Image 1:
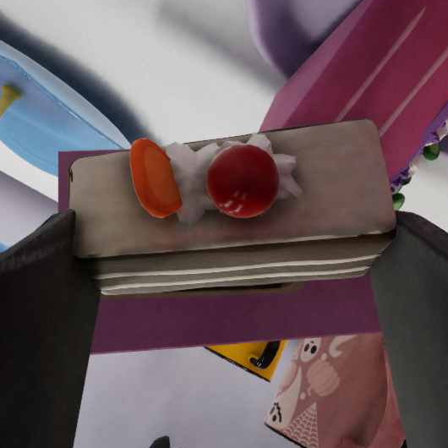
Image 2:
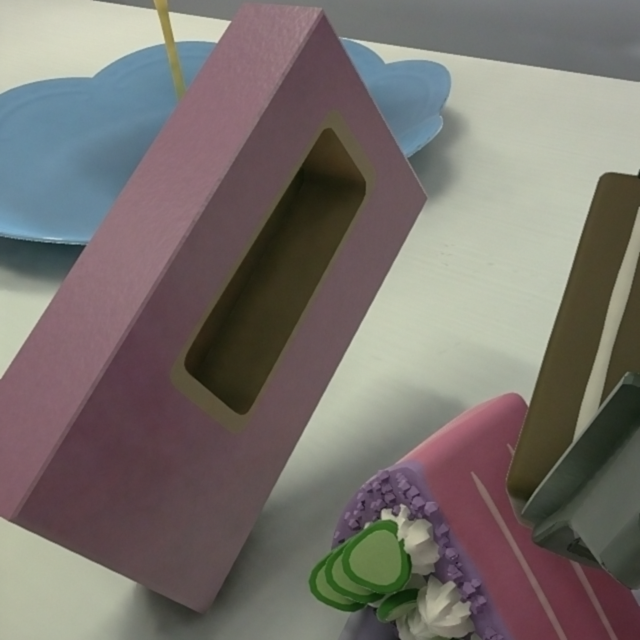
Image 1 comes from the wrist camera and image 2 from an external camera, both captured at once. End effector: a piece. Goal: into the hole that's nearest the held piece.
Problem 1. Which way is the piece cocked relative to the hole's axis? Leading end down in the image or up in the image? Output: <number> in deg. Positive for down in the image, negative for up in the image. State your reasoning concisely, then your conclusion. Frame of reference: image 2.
Leading end at [556, 344]
10 mm back along its center line: [610, 356]
If it were straight, that would be at [607, 358]
The difference has a component of 2.4 px up in the image
At about 5.5 px/mm, that's 2.4 / 5.5 = 0.4 mm
Its rear end leans asin(0.4 / 10) = 2° that way, so its leading end points down in the image
So: 2
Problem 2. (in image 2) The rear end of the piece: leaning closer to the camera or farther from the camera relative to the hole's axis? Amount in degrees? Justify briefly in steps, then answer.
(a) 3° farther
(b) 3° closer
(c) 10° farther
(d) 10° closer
Leading end at [556, 344]
10 mm back along its center line: [610, 356]
If it were straight, that would be at [607, 358]
The difference has a component of 3.1 px farther from the camera
At about 1.77 px/mm, that's 3.1 / 1.77 = 1.8 mm
Its rear end leans asin(1.8 / 10) = 10° that way, so its leading end points closer to the camera
So: c
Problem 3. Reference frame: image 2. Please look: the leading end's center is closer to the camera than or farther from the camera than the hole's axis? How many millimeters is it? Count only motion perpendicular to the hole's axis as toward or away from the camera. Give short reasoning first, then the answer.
Leading end at [556, 344], hole at [283, 269]
Gap along the axis ≈ 70.4 mm
Pushed straight in, it lands at [271, 264]
Its miss has a component of 12.9 px closer to the camera
Scale that way ≈ 2.67 px/mm
Offset = 12.9 / 2.67 = 4.8 mm
So: 4.8 mm closer
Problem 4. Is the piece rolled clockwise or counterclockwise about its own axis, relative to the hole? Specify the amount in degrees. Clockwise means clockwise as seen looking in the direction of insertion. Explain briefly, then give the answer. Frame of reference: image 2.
Across its leading end, its midline runs from [503, 505] to [603, 199]
Matched to the hole, that would run from [503, 504] to [603, 201]
So it's rolled about 1° counterclockwise
So: 1° counterclockwise
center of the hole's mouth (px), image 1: [199, 252]
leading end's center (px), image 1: [228, 237]
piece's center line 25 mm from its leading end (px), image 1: [229, 205]
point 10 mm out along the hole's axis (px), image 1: [201, 248]
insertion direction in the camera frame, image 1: [-0.12, 0.27, 0.96]
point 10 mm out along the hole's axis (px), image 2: [317, 278]
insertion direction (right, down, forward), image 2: [-0.79, -0.24, 0.57]
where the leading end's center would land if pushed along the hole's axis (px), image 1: [204, 264]
